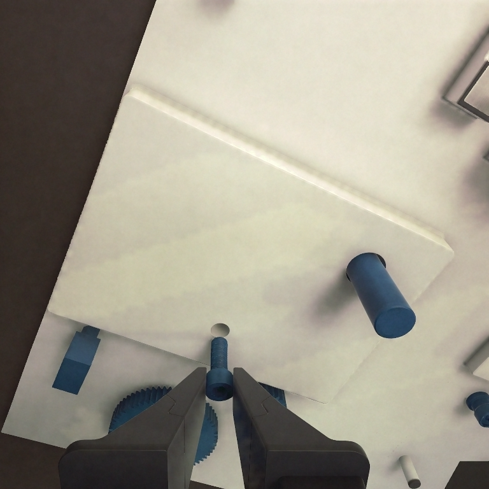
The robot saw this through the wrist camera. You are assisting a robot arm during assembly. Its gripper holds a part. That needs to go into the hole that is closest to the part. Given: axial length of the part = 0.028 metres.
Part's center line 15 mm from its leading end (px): (219, 367)
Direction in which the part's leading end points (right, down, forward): [-0.05, -0.56, 0.83]
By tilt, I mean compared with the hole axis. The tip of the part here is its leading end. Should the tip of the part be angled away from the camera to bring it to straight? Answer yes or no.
yes
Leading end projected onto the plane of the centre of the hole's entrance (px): (219, 339)
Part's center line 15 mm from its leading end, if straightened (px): (219, 366)
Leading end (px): (219, 342)
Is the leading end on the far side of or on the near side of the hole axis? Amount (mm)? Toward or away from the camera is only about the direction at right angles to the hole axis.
5.5 mm to the far side
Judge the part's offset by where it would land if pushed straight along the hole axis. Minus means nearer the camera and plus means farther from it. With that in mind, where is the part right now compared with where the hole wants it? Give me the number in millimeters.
+5.5 mm
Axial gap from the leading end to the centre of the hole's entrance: 2.1 mm
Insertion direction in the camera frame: [-0.05, -0.49, 0.87]
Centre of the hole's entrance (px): (220, 330)
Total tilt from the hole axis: 4°
